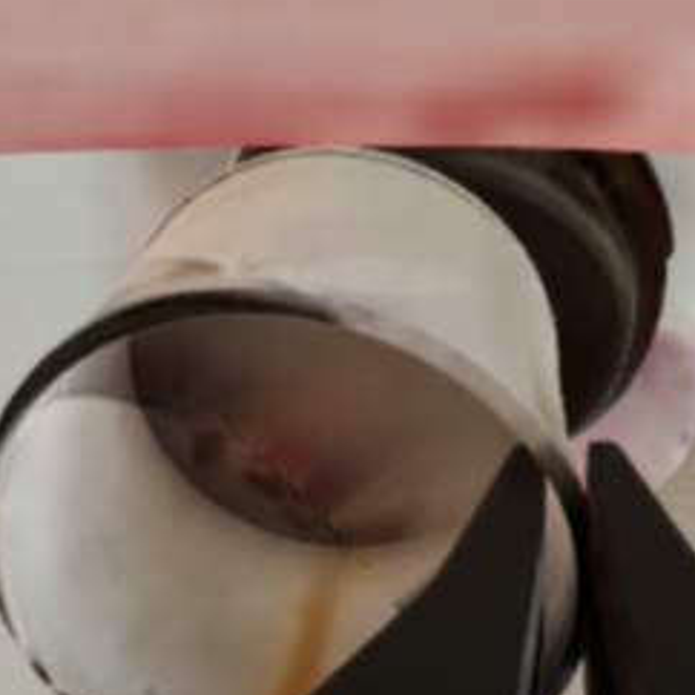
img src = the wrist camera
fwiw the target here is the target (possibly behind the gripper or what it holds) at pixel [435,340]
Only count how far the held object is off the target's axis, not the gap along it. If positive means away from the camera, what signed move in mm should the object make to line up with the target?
+5.8 mm

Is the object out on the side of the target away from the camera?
No

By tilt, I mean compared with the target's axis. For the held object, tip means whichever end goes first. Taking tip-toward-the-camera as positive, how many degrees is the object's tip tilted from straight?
-5 degrees

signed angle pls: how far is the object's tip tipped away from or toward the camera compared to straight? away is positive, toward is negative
+5°
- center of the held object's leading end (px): (336, 361)
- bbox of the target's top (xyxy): [291, 205, 578, 458]
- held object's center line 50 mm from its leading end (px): (282, 563)
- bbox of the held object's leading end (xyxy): [125, 146, 556, 544]
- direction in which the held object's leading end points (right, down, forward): [-0.02, -0.33, 0.94]
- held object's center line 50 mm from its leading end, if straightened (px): (288, 595)
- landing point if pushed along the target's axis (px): (350, 297)
